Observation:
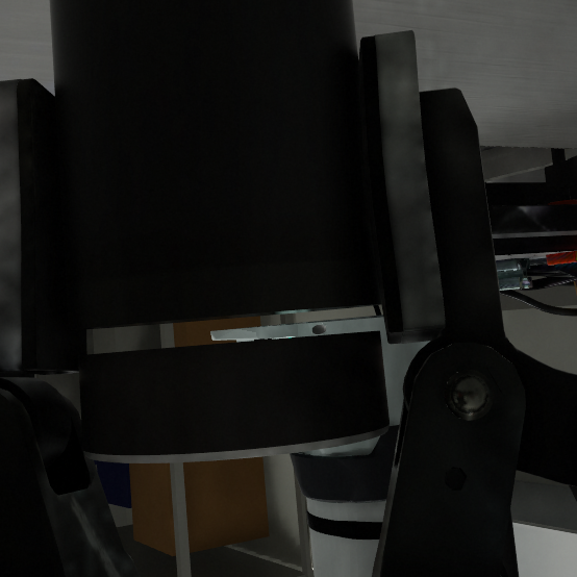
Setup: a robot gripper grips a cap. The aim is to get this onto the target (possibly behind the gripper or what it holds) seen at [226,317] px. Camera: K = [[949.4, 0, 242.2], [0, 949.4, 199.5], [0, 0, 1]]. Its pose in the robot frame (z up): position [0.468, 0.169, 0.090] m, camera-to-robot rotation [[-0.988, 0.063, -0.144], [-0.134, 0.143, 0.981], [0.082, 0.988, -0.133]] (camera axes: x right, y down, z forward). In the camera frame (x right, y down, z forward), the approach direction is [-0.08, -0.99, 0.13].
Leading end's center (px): (229, 343)
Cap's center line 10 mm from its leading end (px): (235, 418)
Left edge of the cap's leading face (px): (79, 355)
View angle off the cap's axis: 90 degrees
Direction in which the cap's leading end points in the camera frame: [-0.08, -0.99, 0.15]
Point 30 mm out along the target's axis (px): (245, 557)
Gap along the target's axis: 3.3 mm
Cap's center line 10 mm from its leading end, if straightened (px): (235, 418)
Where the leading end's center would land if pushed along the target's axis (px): (227, 318)
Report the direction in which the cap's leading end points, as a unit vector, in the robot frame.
[0.00, 0.02, -1.00]
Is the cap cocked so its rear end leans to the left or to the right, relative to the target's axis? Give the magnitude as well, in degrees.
0 degrees
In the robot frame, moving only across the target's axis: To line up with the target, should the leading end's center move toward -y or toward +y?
-y
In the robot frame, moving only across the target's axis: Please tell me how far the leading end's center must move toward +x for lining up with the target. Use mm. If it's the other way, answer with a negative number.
+0.8
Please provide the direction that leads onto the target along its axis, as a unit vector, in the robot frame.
[0.00, 0.00, -1.00]
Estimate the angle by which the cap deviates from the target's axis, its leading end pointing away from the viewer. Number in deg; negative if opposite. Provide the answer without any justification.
+1
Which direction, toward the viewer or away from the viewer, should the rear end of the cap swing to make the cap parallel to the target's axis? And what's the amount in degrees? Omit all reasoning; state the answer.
Away, 1 degree
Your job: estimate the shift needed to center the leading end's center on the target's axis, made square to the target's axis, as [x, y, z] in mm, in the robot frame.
[0.8, -5.4, 0.0]
